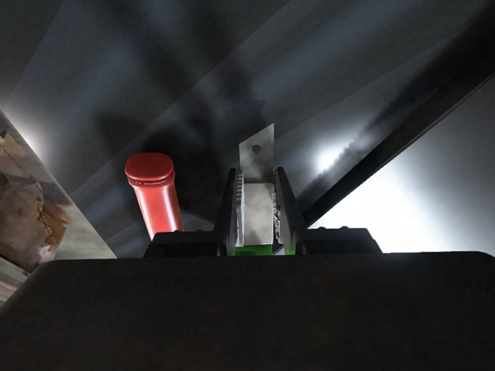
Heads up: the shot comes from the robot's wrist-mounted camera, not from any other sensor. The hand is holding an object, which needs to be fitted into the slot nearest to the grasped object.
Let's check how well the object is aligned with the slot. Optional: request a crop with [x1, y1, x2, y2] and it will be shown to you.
[170, 140, 340, 310]
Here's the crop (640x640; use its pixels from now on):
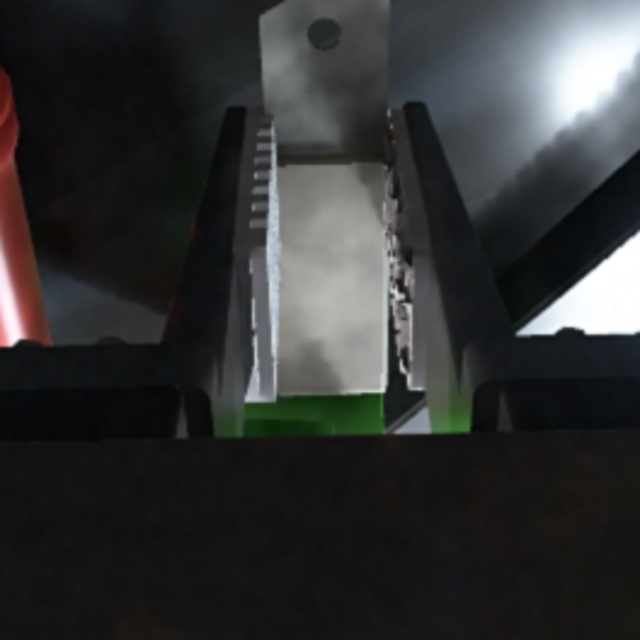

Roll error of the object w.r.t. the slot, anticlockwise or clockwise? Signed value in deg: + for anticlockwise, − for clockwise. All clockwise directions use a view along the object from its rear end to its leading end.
0

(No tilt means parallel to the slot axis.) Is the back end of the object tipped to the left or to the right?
left

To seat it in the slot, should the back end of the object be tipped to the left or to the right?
right

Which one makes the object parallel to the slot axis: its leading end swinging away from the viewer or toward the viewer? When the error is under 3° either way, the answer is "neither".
away

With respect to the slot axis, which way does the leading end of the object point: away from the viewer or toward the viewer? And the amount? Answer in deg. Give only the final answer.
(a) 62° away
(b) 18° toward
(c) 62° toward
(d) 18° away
b

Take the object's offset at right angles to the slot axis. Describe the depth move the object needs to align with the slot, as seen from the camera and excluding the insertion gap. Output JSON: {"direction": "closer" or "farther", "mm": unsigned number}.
{"direction": "closer", "mm": 6}

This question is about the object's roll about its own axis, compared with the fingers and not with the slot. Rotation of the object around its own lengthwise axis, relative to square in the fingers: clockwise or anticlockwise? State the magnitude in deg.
anticlockwise, 1°
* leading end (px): (329, 394)
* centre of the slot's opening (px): (273, 434)
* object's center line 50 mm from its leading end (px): (332, 159)
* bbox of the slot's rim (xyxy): [209, 417, 336, 451]
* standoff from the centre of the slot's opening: 8 mm
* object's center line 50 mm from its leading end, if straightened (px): (374, 243)
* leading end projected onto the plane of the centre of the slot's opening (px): (323, 414)
